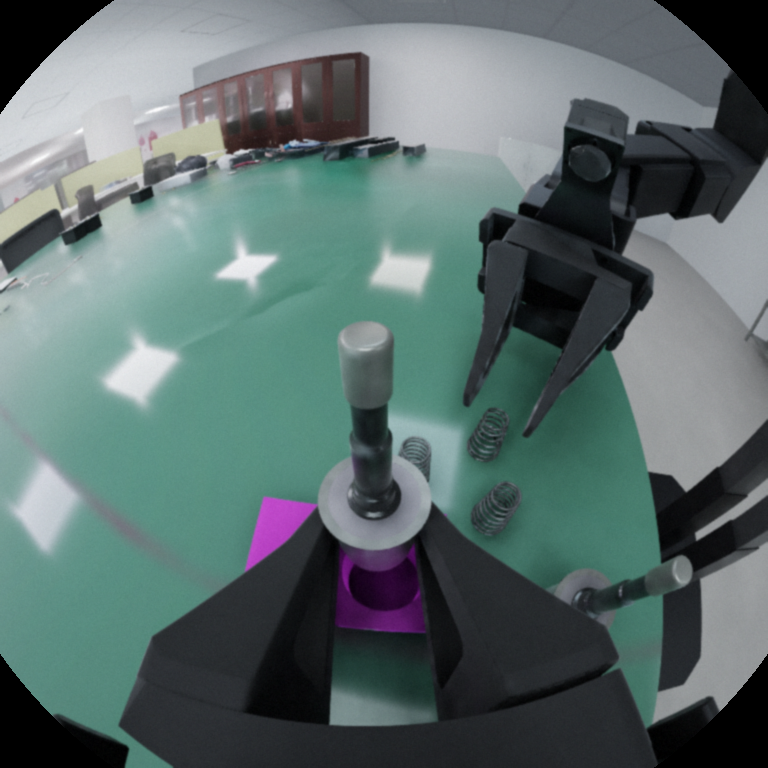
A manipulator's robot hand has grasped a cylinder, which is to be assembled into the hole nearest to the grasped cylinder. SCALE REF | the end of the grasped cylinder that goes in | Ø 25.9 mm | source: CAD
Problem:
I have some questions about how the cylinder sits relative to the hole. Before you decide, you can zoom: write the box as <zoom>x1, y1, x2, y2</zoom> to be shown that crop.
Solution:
<zoom>170, 330, 550, 710</zoom>
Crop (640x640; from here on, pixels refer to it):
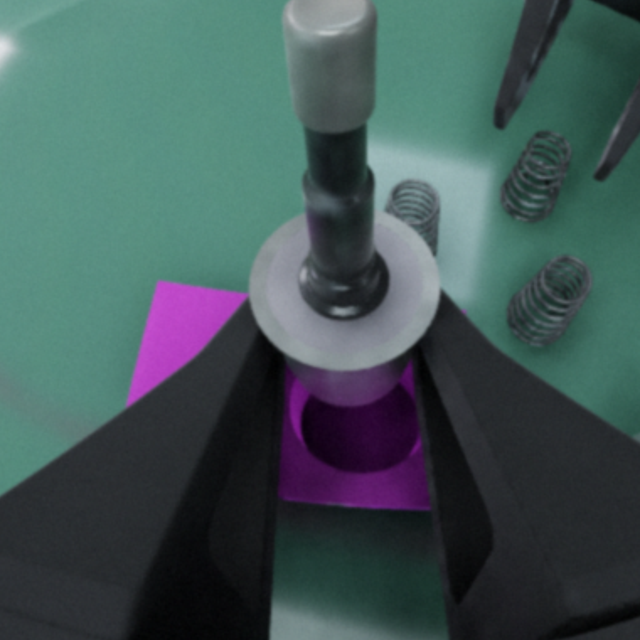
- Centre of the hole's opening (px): [362, 404]
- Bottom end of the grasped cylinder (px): [348, 352]
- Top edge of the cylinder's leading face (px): [349, 301]
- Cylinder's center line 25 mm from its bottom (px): [345, 301]
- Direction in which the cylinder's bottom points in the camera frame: [0.01, 0.75, 0.67]
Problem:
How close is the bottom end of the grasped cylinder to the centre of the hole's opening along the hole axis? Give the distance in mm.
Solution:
Can't tell exactly when looking along the axis: roughly 0 to 4 mm. A look from the side would help.
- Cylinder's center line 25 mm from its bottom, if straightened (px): [348, 312]
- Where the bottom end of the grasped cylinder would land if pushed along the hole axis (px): [348, 355]
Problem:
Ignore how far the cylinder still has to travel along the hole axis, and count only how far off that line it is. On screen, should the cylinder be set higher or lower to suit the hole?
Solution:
lower
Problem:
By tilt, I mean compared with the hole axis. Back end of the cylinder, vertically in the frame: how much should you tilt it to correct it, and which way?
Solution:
4.7°, down
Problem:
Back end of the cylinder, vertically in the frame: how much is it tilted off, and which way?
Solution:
4.7°, up
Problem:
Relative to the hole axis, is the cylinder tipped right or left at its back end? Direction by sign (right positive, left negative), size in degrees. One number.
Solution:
-1.2
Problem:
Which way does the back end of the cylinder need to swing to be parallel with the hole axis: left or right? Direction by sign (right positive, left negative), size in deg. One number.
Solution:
1.2
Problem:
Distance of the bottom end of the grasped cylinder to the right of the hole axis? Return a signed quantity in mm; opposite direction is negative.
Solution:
-3
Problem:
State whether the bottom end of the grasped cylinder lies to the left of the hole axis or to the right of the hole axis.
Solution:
Left
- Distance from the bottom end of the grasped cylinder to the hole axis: 11 mm
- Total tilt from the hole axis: 4.8°
